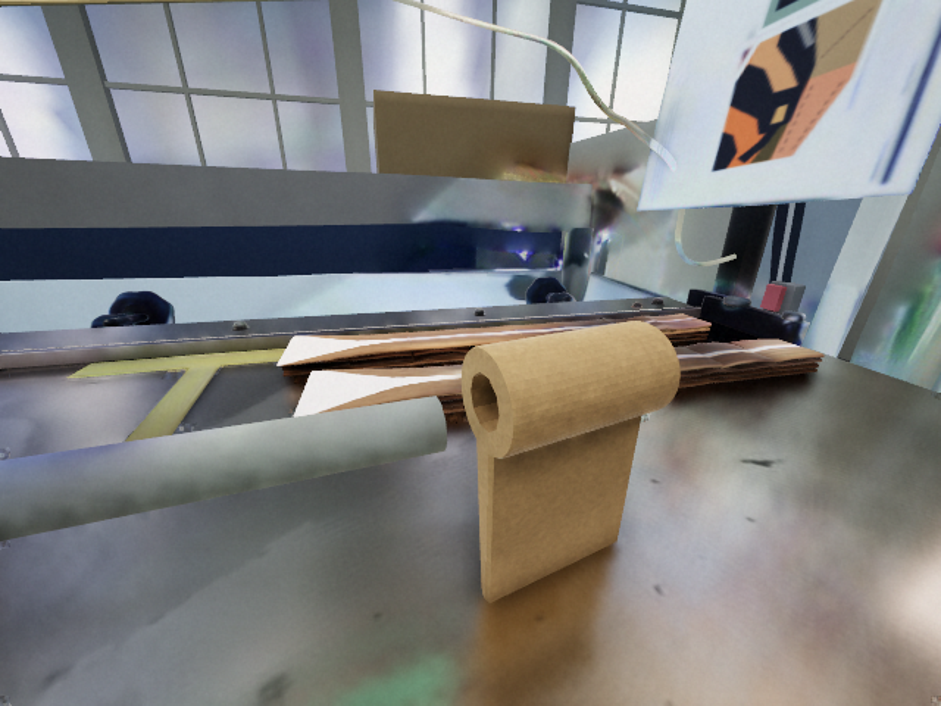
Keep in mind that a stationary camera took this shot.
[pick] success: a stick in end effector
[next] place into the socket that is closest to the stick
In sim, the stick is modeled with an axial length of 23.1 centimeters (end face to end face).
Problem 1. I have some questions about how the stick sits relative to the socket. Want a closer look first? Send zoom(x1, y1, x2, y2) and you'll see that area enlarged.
zoom(130, 230, 530, 630)
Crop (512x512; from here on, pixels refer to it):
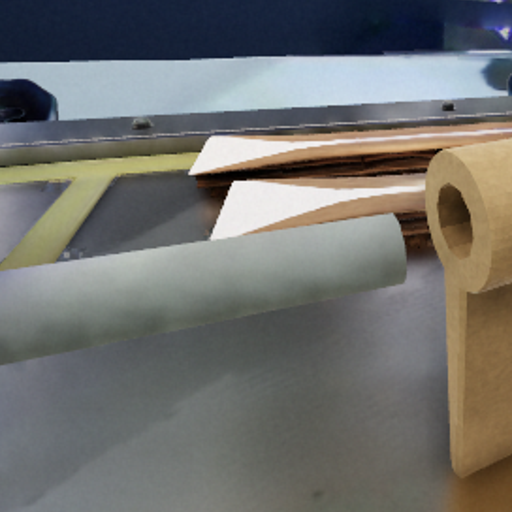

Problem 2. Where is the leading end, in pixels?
(396, 249)

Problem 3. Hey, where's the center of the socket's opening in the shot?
(453, 221)

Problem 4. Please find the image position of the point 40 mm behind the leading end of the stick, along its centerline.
(139, 294)

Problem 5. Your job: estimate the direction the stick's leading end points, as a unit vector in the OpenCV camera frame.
[0.94, -0.10, 0.34]

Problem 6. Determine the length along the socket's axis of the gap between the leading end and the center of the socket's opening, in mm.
9.0 mm

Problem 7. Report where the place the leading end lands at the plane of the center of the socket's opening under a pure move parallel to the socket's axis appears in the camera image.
(441, 237)

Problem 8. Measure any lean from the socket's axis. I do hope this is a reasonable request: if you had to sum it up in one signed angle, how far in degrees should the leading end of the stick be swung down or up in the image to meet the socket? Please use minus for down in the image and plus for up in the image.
+4°

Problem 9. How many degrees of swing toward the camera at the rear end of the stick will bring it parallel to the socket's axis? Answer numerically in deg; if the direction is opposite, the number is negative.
3

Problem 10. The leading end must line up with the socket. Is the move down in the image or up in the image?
up

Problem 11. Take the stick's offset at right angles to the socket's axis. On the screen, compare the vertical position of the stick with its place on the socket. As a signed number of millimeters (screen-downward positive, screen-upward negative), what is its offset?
+2.4 mm

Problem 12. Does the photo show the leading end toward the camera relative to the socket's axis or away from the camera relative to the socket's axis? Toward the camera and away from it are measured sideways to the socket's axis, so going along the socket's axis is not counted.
away

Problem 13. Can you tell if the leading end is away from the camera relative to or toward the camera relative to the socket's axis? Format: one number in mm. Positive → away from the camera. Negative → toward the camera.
7.4

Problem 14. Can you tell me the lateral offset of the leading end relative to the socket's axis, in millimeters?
7.8 mm
